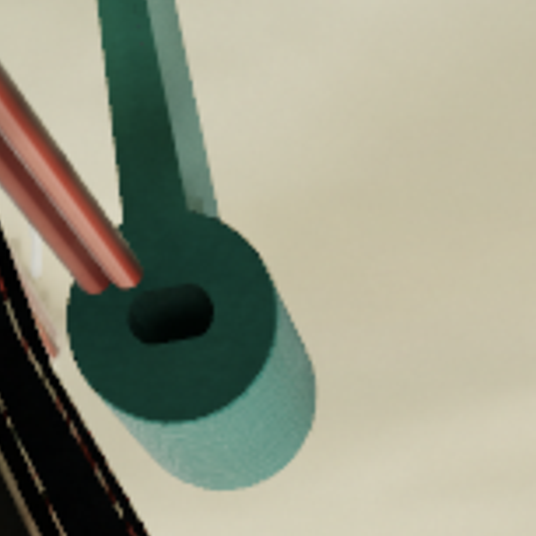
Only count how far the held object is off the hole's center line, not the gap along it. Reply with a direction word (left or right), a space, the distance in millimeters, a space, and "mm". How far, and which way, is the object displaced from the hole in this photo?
left 3.2 mm
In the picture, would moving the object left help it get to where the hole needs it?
No
